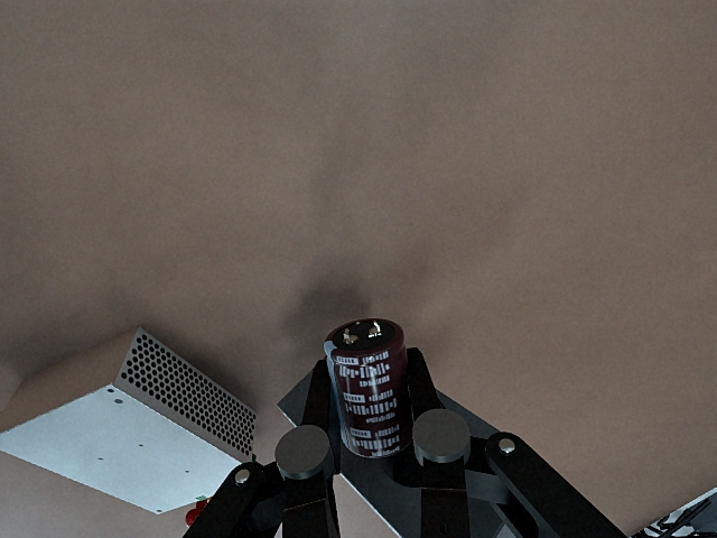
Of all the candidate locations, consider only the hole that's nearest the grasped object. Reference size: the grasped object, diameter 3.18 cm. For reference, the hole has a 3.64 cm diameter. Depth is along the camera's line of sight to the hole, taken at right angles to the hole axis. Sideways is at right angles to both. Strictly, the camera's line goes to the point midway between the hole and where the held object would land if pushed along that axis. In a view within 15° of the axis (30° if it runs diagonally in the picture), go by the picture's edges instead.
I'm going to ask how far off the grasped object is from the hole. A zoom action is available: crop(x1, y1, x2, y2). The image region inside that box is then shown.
crop(250, 248, 540, 538)
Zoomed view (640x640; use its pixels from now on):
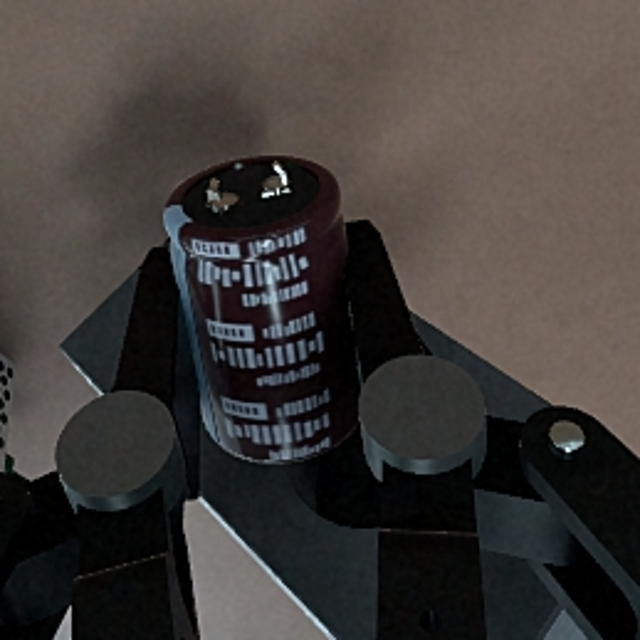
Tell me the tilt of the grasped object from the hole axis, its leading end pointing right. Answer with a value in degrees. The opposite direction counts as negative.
-17
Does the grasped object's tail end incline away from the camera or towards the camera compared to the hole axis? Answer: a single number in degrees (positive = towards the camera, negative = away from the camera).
-18
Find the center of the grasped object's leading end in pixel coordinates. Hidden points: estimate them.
[285, 405]
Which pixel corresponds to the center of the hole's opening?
[366, 435]
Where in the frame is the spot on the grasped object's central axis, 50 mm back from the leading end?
[247, 172]
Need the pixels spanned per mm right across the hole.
4.9
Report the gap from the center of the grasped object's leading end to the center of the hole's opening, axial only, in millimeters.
20.7 mm
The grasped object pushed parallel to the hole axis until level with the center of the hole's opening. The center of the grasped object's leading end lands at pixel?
[313, 452]
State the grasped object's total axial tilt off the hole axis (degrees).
25 degrees
